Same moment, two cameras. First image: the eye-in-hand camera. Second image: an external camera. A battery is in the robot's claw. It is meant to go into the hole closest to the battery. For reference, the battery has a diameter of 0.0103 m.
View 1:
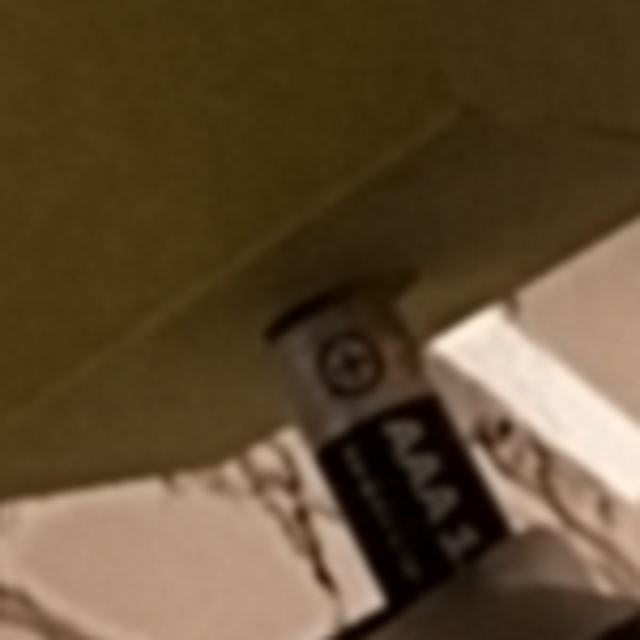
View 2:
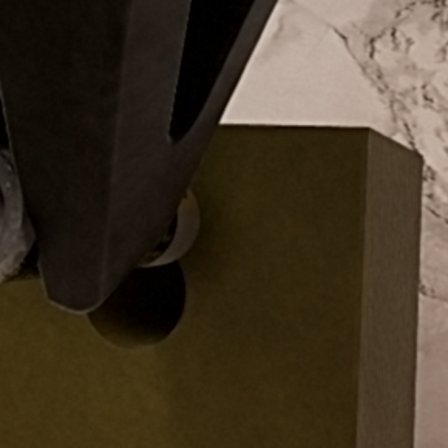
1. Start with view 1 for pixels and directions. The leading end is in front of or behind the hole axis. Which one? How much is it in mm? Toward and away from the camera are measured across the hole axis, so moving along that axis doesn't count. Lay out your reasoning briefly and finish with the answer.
View 1: leading end at [322, 317], hole at [342, 307]
View 2: leading end at [159, 218], hole at [132, 290]
Let g be the gap along the axis, d the offset away from view 1's camera, and s the offset to the right in view 1
s ≈ -1.7 mm
In view 1 it looks 0.1 mm out along the axis: 0.97 g + 0.24 d = 0.1
In view 2 it looks -7.5 mm across the axis (down is positive): 0.67 d + 0.74 s = -7.5
Solving: g = 2.4 mm, d = -9.3 mm
Answer: 9.3 mm in front
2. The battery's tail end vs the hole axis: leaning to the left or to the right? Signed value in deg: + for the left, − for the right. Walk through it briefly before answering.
Leading end at [322, 317]
10 mm back along its center line: [384, 440]
If it were straight, that would be at [377, 445]
The difference has a component of 8.9 px to the right
At about 14.34 px/mm, that's 8.9 / 14.34 = 0.6 mm
Its tail end leans asin(0.6 / 10) = 3° that way, so its leading end points to the left
Answer: -3
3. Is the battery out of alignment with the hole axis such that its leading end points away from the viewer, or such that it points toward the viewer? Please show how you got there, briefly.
If it were straight, the battery would be seen about 76° from end-on
It's seen about 73° from end-on
Its tail end leans 76 - 73 = 3° toward the viewer, so its leading end points away from the viewer
Answer: Away
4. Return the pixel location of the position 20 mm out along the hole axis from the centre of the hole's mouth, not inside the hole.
[446, 544]
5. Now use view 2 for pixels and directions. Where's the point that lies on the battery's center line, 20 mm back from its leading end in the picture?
[88, 216]
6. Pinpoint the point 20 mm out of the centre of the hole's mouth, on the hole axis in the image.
[42, 304]
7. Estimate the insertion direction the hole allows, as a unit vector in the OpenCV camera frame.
[0.36, 0.12, 0.92]
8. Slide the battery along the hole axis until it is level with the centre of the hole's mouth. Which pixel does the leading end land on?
[168, 219]
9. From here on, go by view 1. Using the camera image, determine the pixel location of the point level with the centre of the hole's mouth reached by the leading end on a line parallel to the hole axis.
[309, 287]
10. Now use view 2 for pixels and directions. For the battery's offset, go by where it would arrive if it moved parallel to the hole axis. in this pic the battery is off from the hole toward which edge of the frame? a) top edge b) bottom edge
a
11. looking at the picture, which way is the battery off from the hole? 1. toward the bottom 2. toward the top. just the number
2
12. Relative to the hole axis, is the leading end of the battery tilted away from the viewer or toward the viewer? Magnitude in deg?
5° away
